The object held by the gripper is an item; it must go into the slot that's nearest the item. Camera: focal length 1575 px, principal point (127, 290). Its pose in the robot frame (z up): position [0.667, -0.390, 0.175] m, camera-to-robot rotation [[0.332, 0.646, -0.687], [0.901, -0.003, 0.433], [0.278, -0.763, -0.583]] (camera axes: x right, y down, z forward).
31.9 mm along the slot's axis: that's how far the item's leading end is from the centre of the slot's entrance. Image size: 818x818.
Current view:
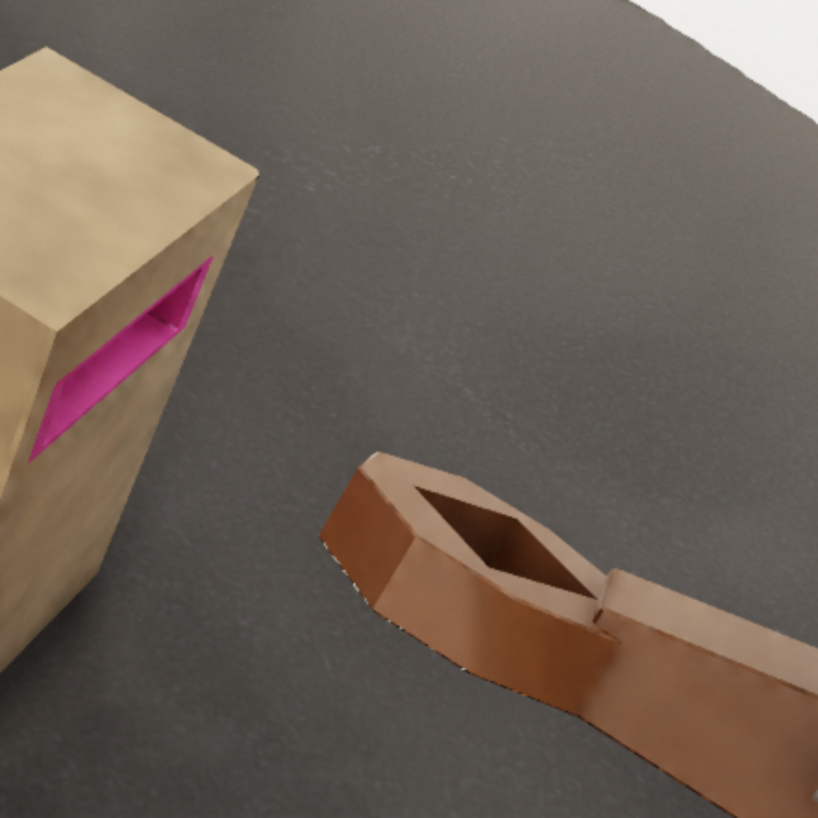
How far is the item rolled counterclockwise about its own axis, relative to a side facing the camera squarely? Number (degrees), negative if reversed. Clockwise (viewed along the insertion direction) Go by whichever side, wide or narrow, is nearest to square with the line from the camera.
17
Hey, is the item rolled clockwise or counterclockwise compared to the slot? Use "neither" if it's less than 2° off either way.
Clockwise
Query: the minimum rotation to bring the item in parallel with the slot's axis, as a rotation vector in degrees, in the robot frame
[0, 0, 0]
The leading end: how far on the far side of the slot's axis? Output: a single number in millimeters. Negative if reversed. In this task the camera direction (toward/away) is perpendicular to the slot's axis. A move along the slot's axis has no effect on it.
0.5
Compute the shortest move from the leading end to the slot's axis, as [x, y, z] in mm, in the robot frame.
[0.3, -0.4, 0.2]
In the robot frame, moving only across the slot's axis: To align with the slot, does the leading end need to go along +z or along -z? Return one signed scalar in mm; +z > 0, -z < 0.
0.2
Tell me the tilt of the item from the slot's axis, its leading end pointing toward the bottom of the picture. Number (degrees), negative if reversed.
0
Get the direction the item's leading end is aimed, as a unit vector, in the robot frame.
[-0.78, -0.62, 0.00]
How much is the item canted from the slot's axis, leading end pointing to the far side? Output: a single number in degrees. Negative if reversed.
0
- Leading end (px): (347, 492)
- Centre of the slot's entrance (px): (126, 353)
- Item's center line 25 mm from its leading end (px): (535, 611)
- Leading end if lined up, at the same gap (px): (346, 493)
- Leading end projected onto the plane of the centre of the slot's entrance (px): (127, 352)
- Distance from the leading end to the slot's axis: 0.5 mm
